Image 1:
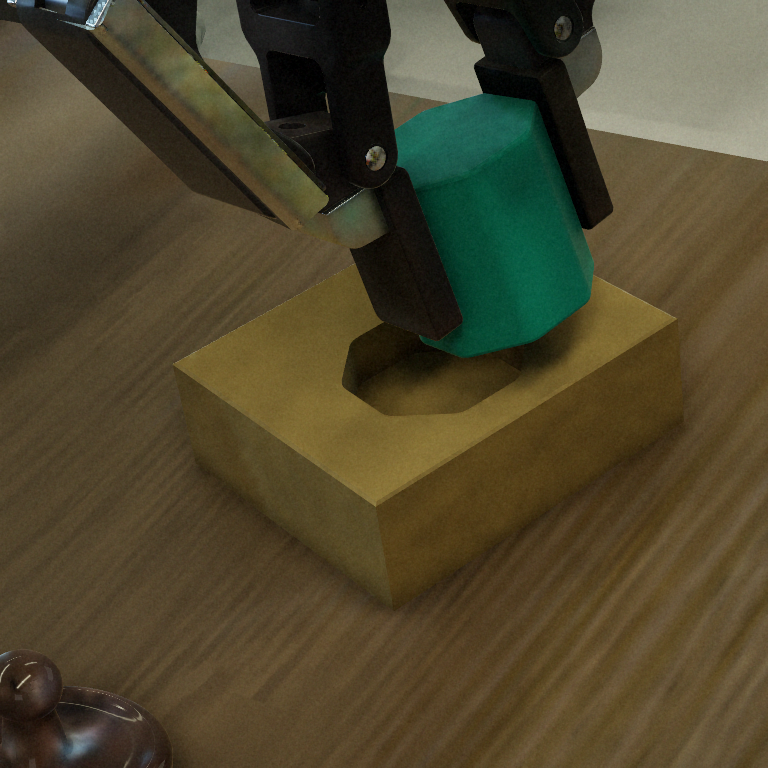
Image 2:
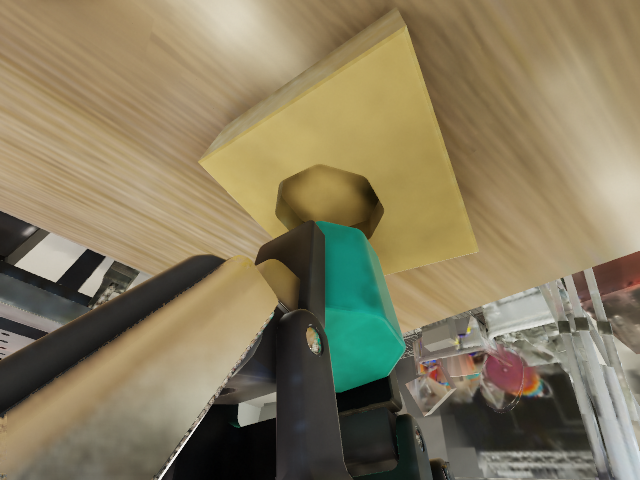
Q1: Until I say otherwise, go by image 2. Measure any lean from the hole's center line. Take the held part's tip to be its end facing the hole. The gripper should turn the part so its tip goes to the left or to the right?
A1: So the tip goes to the right.

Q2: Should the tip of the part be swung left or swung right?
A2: It should be swung right.

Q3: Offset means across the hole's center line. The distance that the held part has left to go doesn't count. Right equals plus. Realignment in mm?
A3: -2 mm

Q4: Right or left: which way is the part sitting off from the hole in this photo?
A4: right

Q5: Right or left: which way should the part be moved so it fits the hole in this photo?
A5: left

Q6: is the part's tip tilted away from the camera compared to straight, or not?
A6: yes

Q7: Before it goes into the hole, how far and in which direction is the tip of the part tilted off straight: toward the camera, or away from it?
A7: 12° away from the camera

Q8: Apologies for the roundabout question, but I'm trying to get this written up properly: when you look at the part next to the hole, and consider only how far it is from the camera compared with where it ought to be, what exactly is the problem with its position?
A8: It's too far from the camera
